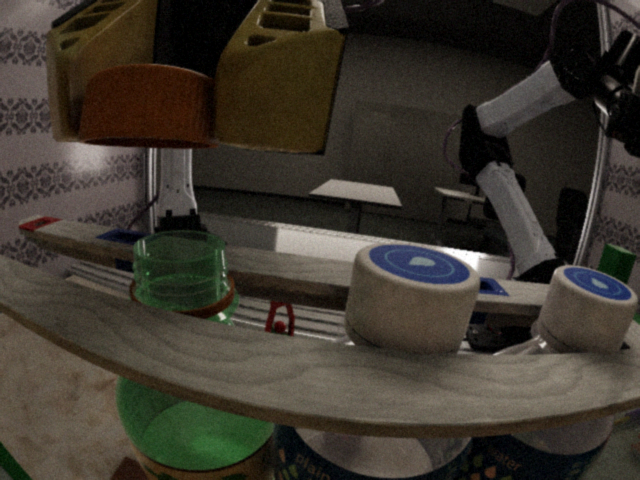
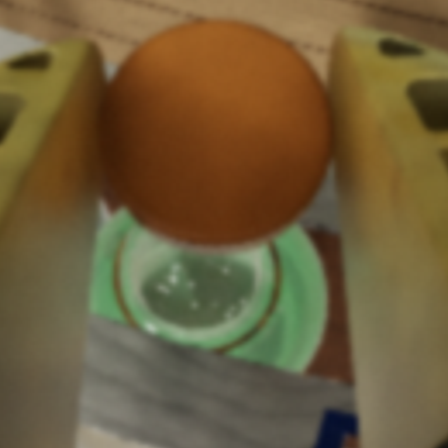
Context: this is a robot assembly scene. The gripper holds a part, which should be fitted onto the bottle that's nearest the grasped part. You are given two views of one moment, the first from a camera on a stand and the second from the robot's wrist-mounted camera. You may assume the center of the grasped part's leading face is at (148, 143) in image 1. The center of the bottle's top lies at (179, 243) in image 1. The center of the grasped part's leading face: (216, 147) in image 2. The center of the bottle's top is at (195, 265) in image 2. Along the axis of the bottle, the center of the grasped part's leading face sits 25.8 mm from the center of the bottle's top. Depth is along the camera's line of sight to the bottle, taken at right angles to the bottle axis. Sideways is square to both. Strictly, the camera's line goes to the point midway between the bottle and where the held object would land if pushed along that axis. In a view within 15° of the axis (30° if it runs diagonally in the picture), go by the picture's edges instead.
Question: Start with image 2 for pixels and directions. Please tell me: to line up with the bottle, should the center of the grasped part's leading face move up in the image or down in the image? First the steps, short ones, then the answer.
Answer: Lower end at (216, 147), bottle at (195, 265)
Gap along the axis ≈ 25.8 mm
Pushed straight on, it lands at (214, 191)
Its miss has a component of 74.3 px up in the image
Scale that way ≈ 5.73 px/mm
Offset = 74.3 / 5.73 = 13.0 mm
Final answer: down
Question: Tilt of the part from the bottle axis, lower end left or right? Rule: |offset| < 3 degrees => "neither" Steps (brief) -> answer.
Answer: Lower end at (216, 147)
10 mm back along its center line: (215, 131)
If it were straight, that would be at (217, 123)
The difference has a component of 1.6 px left
At about 8.03 px/mm, that's 1.6 / 8.03 = 0.2 mm
Its upper end leans asin(0.2 / 10) = 1° that way, so its lower end points right
Final answer: neither
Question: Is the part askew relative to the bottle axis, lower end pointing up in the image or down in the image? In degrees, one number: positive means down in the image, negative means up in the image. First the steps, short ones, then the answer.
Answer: Lower end at (216, 147)
10 mm back along its center line: (215, 131)
If it were straight, that would be at (217, 123)
The difference has a component of 7.3 px down in the image
At about 7.47 px/mm, that's 7.3 / 7.47 = 1.0 mm
Its upper end leans asin(1.0 / 10) = 6° that way, so its lower end points up in the image
Final answer: -6
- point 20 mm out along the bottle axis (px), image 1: (178, 166)
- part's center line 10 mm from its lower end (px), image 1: (153, 96)
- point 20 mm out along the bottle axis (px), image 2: (193, 245)
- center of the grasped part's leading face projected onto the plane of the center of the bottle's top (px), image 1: (152, 262)
